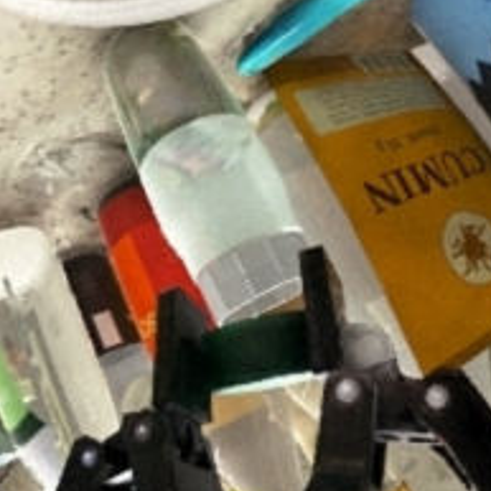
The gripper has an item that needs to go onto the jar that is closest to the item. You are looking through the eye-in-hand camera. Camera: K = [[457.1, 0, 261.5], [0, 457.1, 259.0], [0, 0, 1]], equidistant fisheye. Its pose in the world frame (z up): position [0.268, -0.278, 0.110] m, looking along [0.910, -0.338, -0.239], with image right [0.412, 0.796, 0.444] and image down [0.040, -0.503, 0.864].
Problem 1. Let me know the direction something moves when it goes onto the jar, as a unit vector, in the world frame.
[0.00, 0.00, -1.00]
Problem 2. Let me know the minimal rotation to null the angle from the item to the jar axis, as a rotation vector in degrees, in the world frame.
[-11, 11, 0]
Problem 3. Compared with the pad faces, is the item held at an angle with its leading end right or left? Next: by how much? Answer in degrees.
1° left
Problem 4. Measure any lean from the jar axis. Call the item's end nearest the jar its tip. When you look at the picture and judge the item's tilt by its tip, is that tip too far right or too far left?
The tip is too far right.
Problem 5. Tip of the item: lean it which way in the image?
Left
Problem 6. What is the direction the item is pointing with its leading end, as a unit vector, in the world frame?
[0.19, 0.19, -0.96]
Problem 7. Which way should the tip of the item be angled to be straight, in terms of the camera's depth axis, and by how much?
Toward the camera, 6°
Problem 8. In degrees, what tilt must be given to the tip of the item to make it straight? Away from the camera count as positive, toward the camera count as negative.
-6°
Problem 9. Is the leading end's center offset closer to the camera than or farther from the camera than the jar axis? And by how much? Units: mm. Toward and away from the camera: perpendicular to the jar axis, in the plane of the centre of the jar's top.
Can't tell exactly from this view: somewhere between 2.0 mm farther and 23.0 mm farther. I'd look again from closer, or from another side.
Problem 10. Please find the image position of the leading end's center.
(265, 328)
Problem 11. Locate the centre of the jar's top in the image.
(270, 300)
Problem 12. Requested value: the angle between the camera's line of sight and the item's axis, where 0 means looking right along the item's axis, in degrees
79
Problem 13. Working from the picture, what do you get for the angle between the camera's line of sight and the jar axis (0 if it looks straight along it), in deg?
81
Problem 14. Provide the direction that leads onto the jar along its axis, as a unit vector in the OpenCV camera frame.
[-0.44, -0.86, 0.24]
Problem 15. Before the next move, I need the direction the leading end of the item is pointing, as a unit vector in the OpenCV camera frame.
[-0.20, -0.92, 0.34]
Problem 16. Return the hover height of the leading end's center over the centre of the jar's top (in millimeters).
6.2
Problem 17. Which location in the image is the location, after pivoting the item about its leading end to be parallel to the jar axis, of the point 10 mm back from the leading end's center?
(279, 356)
